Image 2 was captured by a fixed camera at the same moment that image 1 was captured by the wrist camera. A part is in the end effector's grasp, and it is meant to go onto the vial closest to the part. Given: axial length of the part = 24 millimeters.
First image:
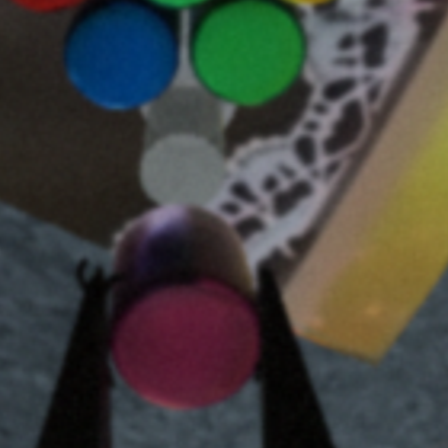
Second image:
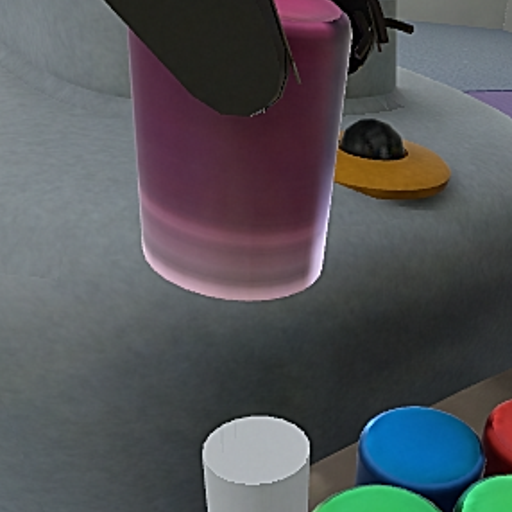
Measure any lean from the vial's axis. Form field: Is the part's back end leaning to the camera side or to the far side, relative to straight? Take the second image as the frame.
The back end leans 6° to the camera side.

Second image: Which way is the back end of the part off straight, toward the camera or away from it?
Toward the camera, by 6°.

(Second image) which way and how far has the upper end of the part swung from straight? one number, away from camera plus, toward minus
-6°

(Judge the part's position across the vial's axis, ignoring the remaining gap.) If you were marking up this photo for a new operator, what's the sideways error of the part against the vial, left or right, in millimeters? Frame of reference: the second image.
Left, 1.5 mm

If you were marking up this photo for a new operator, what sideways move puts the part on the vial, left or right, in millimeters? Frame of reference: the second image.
Right, 1.5 mm

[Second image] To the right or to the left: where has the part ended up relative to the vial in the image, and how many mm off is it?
To the left, 1.5 mm

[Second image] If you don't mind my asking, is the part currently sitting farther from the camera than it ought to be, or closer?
farther

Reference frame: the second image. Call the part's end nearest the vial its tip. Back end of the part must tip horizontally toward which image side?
Left

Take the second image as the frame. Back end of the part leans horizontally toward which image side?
Right
